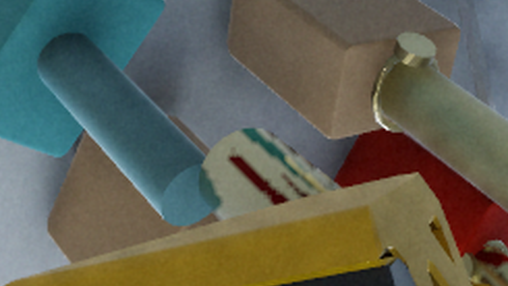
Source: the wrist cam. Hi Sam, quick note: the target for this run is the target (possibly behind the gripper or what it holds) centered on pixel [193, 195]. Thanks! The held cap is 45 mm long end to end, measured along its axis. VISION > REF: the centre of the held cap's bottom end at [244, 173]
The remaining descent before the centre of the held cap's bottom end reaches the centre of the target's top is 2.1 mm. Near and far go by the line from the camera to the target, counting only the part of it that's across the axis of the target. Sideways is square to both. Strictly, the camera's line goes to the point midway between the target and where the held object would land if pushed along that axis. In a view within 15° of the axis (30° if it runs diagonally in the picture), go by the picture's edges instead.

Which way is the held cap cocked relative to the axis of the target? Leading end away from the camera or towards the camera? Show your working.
If it were straight, the held cap would be seen about 48° from end-on
It's seen about 36° from end-on
Its back end leans 48 - 36 = 12° towards the camera, so its leading end points away from the camera
So: Away

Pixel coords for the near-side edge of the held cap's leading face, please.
[215, 143]

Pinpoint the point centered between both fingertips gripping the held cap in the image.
[419, 241]

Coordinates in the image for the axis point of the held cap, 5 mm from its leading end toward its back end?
[261, 190]

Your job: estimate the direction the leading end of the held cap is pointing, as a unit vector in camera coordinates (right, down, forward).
[-0.52, -0.34, 0.78]

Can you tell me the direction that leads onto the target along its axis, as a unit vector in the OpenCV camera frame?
[-0.60, -0.48, 0.64]

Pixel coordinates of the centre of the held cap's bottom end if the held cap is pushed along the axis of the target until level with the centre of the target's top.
[235, 165]

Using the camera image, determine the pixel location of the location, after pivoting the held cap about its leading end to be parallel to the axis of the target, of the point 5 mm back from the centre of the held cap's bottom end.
[265, 194]

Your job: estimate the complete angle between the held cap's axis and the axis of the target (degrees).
12
